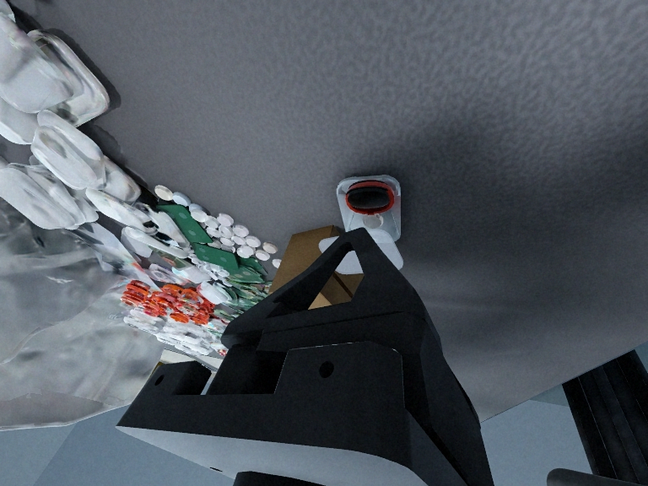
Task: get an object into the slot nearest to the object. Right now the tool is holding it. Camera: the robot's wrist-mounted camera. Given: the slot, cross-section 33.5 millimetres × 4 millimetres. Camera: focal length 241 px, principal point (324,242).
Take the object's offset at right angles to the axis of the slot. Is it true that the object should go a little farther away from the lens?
Yes
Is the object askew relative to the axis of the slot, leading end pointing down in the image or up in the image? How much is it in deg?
Up, 2 degrees
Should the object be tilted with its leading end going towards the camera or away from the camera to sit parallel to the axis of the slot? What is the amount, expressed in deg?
Towards, 6 degrees
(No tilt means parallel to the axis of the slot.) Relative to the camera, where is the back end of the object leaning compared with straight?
Toward the camera
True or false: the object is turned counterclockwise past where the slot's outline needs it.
False
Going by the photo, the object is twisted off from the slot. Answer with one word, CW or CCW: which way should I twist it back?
CCW
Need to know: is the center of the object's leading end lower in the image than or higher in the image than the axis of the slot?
Higher
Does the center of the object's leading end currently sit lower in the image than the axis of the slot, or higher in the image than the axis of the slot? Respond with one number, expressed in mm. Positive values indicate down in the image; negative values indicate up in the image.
-20.0
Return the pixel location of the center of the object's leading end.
(327,258)
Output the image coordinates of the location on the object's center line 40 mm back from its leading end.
(384,251)
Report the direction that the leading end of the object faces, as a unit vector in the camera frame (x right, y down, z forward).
[-0.79, 0.14, 0.60]
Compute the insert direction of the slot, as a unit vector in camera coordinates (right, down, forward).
[-0.85, 0.17, 0.51]
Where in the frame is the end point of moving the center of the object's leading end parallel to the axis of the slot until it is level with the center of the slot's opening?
(325,258)
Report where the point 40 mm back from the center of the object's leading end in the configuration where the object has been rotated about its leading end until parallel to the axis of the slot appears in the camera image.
(387,249)
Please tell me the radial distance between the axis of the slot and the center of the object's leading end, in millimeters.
28.7 mm
